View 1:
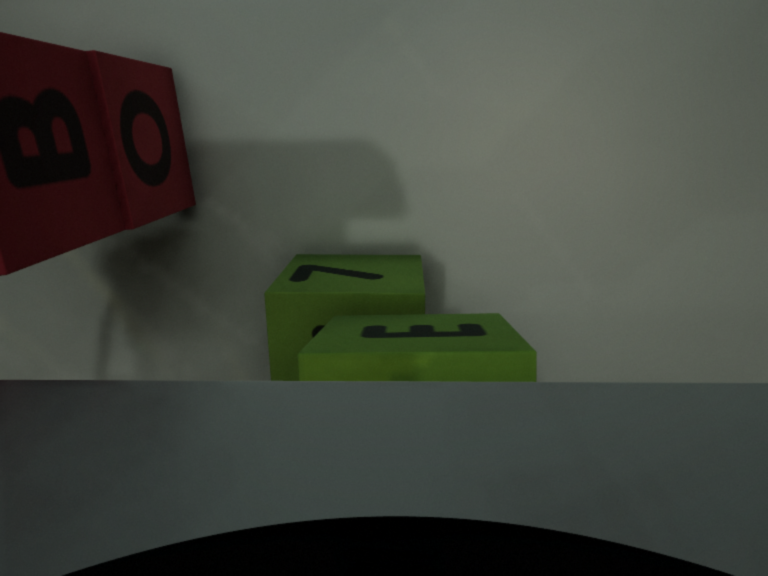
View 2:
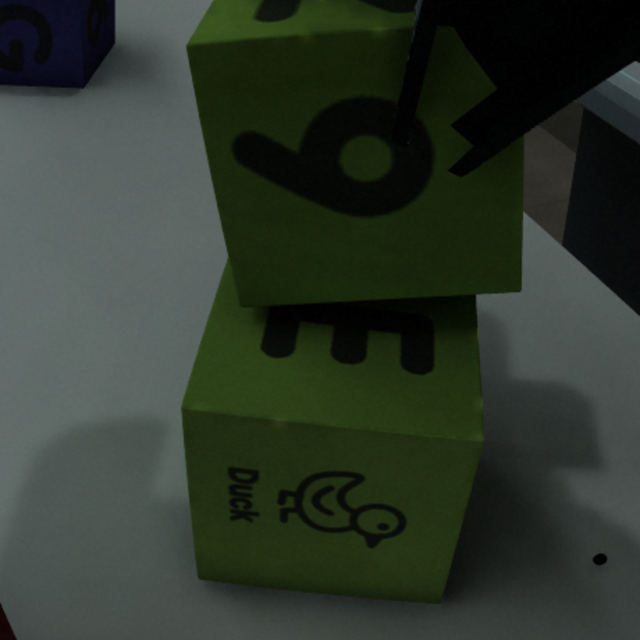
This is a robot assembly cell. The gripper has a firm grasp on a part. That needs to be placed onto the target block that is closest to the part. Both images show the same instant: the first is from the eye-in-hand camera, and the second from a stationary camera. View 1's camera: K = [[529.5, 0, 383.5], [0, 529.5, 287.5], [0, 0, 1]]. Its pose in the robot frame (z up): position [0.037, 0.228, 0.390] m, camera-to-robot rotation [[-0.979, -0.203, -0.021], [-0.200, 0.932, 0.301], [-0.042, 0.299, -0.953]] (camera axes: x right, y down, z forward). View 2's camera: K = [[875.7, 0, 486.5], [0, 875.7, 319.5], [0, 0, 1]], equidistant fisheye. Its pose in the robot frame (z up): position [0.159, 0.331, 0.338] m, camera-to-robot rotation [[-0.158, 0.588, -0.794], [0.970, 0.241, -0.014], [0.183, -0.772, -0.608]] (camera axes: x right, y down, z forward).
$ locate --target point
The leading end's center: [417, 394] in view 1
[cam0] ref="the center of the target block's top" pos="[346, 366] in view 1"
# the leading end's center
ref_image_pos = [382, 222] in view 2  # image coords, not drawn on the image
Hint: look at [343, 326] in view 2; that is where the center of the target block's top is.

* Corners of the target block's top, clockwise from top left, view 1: [263, 290], [427, 293], [422, 436], [273, 432]
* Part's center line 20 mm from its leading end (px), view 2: [373, 131]
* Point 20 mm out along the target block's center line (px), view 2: [353, 233]
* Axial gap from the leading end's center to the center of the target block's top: 8.7 mm
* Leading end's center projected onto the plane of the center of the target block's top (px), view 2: [377, 258]
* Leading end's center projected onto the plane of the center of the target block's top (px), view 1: [417, 381]

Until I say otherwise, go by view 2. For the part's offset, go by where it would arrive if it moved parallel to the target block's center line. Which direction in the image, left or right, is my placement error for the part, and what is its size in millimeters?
Right, 4.7 mm

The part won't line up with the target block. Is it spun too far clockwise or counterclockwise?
It's spun 2.3° too far counterclockwise.

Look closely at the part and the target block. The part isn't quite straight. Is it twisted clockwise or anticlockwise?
anticlockwise

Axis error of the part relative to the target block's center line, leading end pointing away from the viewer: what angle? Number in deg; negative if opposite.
+1.3

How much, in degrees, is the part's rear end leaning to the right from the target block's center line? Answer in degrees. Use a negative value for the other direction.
-11.1

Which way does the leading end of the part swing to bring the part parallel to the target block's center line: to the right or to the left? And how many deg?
11.1 deg left

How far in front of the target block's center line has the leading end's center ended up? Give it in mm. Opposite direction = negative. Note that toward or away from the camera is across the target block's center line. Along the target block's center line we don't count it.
-22.5

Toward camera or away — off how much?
22.5 mm away from the camera.
